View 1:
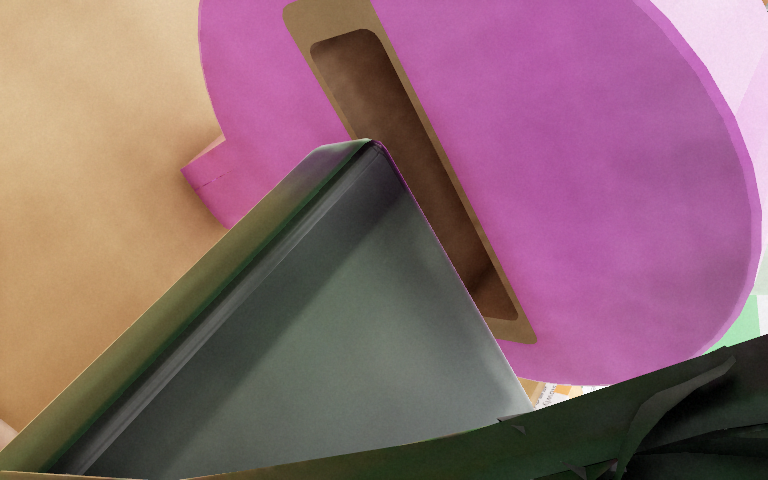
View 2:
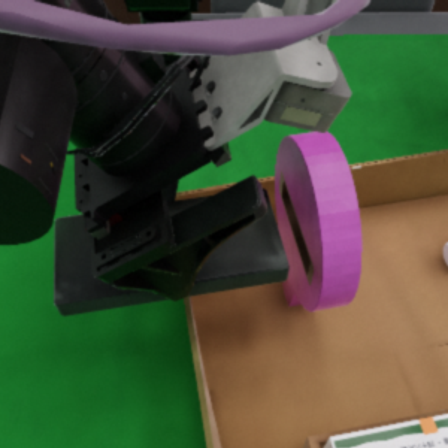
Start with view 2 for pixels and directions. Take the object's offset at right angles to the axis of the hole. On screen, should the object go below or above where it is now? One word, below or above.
above

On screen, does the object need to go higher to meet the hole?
Yes

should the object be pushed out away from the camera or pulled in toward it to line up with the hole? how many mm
pushed out away from the camera, 15 mm
